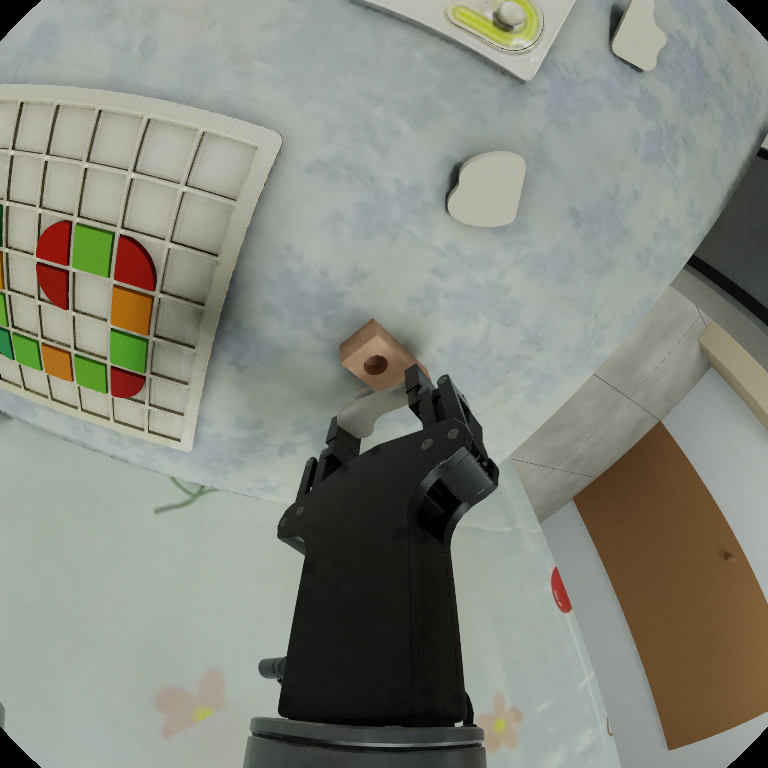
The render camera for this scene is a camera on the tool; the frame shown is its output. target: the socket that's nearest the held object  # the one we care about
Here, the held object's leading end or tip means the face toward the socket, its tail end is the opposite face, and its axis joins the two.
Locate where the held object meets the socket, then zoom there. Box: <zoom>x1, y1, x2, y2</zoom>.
<zoom>310, 320, 410, 420</zoom>
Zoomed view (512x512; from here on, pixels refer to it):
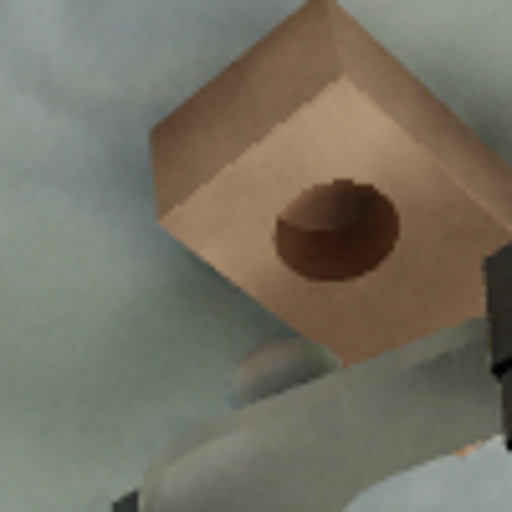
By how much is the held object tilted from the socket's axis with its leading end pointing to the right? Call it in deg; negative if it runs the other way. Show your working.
Leading end at [281, 366]
10 mm back along its center line: [294, 434]
If it were straight, that would be at [293, 433]
The difference has a component of 1.0 px to the right
At about 10.02 px/mm, that's 1.0 / 10.02 = 0.1 mm
Its tail end leans asin(0.1 / 10) = 1° that way, so its leading end points to the left
Answer: -1
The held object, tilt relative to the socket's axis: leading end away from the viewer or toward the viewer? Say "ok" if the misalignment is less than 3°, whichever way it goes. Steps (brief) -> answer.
If it were straight, the held object would be seen about 43° from end-on
It's seen about 44° from end-on
Its tail end leans 44 - 43 = 1° away from the viewer, so its leading end points toward the viewer
Answer: ok
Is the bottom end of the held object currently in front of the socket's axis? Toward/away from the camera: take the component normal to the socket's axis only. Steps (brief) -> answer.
Leading end at [281, 366], socket at [337, 232]
Gap along the axis ≈ 16.3 mm
Pushed straight in, it lands at [265, 267]
Its miss has a component of 20.3 px away from the viewer
Scale that way ≈ 7.04 px/mm
Offset = 20.3 / 7.04 = 2.9 mm
Answer: no
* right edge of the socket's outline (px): [400, 220]
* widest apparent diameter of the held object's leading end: 103 px
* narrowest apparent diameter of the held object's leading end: 74 px
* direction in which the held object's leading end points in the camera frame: [-0.16, -0.66, 0.73]
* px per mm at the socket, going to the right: 9.1
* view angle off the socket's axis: 39°
